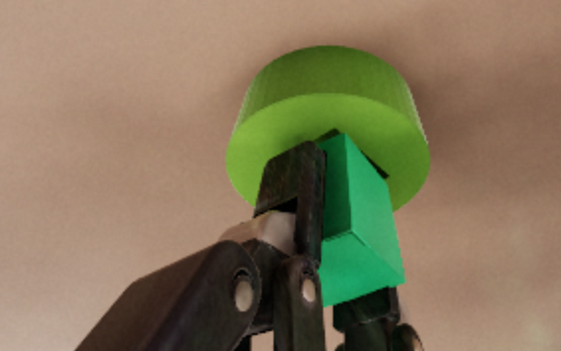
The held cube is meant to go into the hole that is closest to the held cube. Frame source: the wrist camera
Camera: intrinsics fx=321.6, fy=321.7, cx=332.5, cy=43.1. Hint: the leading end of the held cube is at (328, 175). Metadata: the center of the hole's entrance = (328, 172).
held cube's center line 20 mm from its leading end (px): (329, 225)
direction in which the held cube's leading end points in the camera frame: [-0.03, -0.51, 0.86]
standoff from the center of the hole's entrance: 2.6 mm
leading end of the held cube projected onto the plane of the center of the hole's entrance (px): (328, 170)
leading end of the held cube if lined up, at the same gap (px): (328, 178)

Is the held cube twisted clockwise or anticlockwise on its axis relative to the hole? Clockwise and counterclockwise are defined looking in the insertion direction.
clockwise

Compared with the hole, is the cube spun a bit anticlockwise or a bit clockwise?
clockwise

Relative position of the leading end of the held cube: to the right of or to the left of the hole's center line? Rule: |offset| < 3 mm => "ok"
ok

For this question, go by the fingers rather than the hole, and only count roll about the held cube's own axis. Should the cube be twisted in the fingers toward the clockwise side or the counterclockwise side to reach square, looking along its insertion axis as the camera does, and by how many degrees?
the counterclockwise side, 7 degrees

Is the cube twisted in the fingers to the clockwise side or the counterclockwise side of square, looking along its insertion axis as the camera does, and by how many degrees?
the clockwise side, 7 degrees

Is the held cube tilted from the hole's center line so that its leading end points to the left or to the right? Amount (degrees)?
1° left

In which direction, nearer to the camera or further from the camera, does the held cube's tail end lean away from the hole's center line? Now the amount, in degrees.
1° nearer
